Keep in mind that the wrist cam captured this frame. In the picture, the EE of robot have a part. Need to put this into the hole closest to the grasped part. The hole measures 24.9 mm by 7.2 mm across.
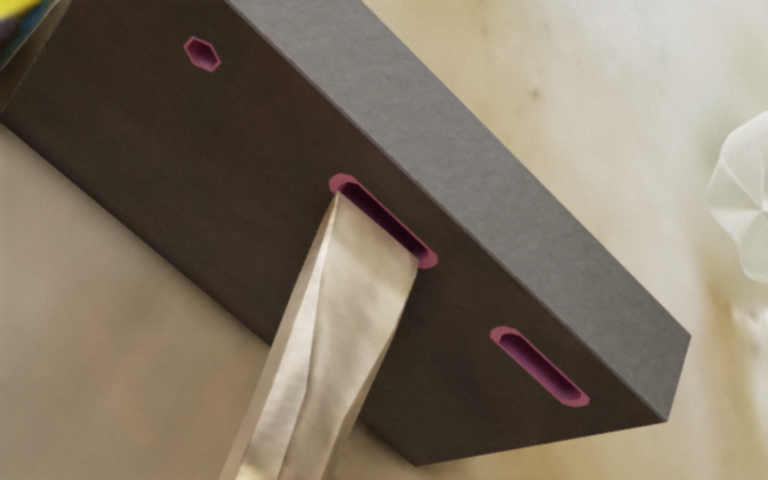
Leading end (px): x=378, y=226
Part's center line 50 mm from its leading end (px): x=304, y=410
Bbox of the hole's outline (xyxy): [338, 182, 428, 261]
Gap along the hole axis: 3.8 mm
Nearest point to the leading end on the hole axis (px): x=376, y=234
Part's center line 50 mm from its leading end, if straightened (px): x=262, y=419
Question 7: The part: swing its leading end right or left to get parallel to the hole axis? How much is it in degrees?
Right, 6.2 degrees
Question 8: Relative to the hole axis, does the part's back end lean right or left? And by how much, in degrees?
Right, 6.2 degrees
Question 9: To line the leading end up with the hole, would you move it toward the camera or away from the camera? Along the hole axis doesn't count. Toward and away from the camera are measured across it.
Away
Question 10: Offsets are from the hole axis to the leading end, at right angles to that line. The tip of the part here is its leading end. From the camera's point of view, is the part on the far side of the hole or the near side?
The near side
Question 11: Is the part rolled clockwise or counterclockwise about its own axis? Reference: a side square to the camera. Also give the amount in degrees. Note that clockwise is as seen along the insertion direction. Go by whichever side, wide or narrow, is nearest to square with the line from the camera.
Clockwise, 24.7 degrees
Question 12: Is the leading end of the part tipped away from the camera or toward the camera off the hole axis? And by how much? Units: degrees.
Away, 11.4 degrees
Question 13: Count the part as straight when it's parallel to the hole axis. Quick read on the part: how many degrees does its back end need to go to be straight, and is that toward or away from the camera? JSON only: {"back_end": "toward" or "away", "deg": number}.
{"back_end": "away", "deg": 11.4}
